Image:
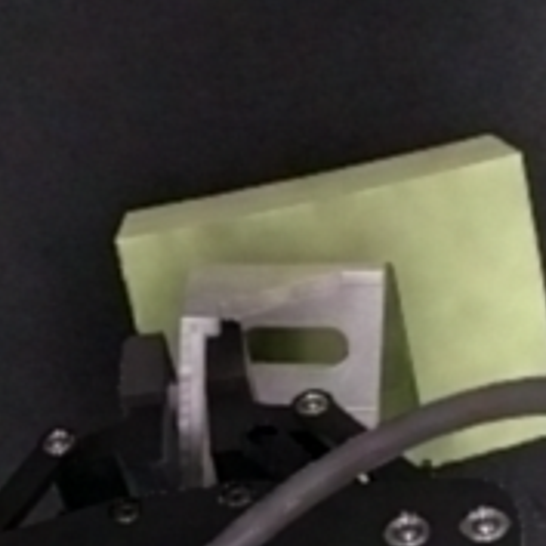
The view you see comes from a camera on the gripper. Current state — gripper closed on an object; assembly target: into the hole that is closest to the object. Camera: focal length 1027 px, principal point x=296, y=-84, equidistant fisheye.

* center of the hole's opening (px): x=308, y=361
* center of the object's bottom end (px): x=281, y=338
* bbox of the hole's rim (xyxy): [189, 261, 422, 453]
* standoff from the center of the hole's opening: 3 mm
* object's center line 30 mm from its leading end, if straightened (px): x=289, y=393
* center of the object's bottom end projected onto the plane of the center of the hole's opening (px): x=280, y=334

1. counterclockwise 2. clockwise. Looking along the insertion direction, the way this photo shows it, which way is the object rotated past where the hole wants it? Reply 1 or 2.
2

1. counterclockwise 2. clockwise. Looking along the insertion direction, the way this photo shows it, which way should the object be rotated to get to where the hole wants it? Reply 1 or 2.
1

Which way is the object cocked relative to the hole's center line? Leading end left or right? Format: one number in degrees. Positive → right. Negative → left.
0

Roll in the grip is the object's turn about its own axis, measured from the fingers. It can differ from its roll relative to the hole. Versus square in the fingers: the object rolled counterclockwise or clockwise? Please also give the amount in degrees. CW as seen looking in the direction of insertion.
clockwise, 12 degrees

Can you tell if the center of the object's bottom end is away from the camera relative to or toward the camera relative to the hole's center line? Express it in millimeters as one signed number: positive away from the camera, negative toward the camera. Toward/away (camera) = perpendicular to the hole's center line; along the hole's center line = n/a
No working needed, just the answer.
-7

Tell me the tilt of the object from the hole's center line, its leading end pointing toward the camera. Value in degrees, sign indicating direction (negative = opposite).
-1
